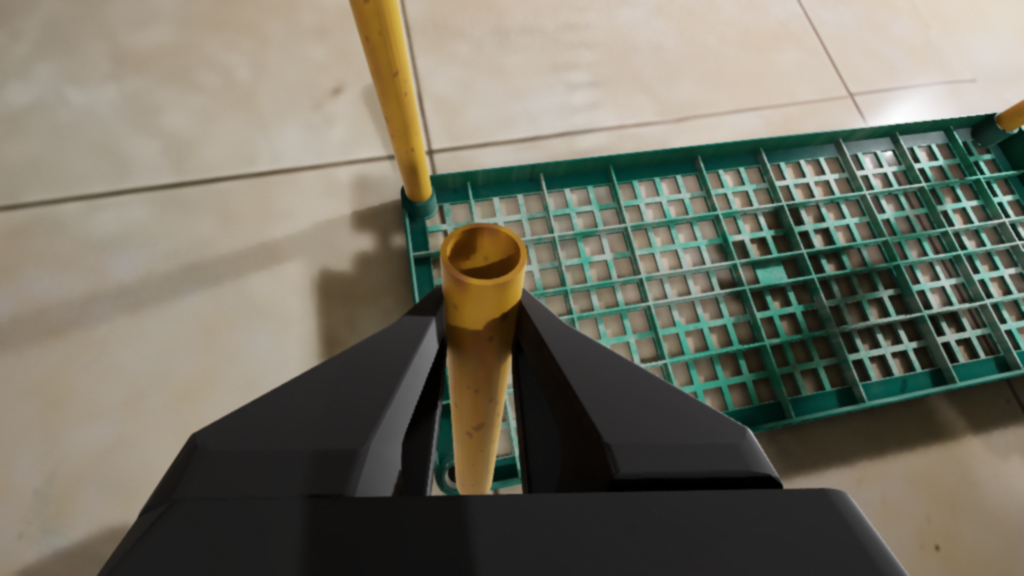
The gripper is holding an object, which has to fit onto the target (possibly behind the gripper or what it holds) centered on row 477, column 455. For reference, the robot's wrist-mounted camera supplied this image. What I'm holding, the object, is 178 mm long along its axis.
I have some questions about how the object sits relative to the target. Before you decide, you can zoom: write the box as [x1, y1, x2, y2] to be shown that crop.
[420, 400, 560, 540]
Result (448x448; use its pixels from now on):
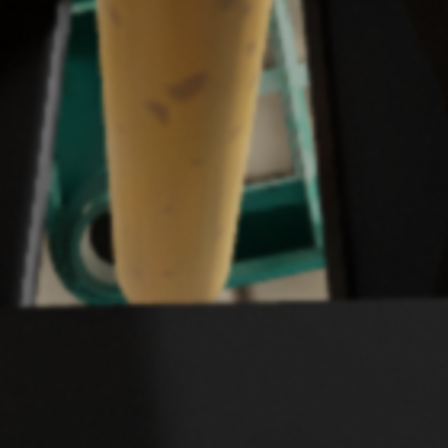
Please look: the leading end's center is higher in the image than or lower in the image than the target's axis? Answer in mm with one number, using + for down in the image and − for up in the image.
1.1
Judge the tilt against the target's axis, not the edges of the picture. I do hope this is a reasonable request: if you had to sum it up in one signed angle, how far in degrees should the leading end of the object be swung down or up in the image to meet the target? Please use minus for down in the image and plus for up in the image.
+22°
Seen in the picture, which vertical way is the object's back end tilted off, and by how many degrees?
Up, 22°
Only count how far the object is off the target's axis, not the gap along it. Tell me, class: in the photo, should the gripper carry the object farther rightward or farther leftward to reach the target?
It should carry it farther leftward.
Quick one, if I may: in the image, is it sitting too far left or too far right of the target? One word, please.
right
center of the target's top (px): (115, 246)
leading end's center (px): (173, 259)
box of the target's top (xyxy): [71, 199, 159, 294]
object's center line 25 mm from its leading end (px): (175, 213)
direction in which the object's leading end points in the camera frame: [-0.08, 0.64, 0.76]
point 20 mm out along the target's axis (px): (109, 260)
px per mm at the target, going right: 5.7
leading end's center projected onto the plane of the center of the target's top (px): (173, 252)
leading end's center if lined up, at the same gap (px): (112, 253)
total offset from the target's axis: 10.3 mm
